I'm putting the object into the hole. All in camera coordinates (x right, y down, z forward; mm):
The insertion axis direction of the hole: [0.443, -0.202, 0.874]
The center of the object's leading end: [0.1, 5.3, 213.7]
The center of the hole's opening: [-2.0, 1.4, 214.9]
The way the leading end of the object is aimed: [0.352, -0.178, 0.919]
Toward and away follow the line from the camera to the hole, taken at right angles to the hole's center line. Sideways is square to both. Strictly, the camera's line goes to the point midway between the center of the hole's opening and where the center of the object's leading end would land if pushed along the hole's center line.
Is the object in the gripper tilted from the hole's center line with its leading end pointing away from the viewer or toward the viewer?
away
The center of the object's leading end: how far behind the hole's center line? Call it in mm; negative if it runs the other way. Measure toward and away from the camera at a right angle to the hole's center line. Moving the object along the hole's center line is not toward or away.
-1
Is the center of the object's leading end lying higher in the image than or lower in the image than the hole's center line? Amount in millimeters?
lower, 4 mm
